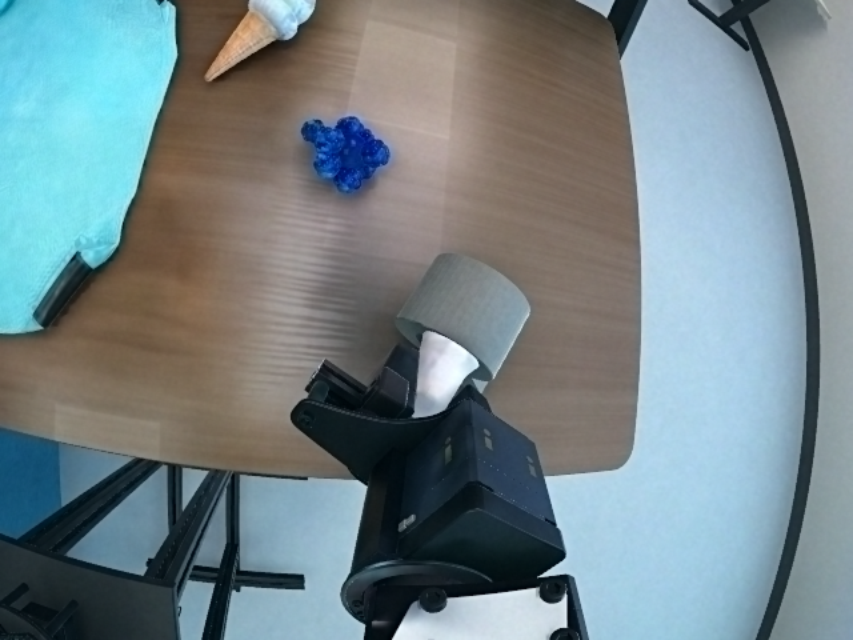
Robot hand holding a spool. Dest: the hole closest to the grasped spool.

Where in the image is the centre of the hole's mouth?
[442, 351]

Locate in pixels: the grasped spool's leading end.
[451, 348]

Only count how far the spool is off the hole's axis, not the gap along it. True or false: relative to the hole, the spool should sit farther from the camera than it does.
True

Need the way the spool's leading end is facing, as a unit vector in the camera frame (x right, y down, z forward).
[0.53, -0.82, 0.24]

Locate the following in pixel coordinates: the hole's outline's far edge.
[439, 357]

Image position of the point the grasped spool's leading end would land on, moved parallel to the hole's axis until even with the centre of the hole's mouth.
[453, 346]

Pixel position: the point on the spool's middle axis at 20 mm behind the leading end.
[428, 385]

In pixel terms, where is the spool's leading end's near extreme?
[455, 342]
